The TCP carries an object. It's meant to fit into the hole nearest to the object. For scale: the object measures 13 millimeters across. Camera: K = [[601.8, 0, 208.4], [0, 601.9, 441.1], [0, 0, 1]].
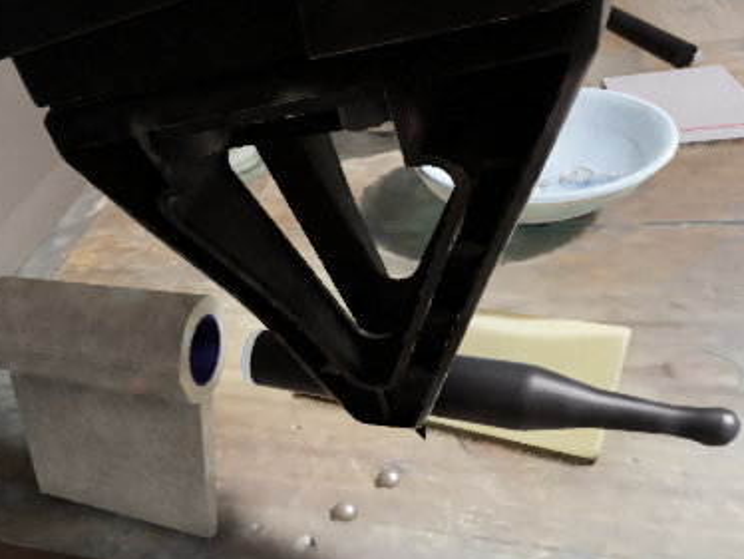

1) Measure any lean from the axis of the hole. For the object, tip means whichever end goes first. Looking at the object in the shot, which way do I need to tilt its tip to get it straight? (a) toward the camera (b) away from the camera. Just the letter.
a

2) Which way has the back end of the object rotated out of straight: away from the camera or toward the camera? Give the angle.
Toward the camera, 5°
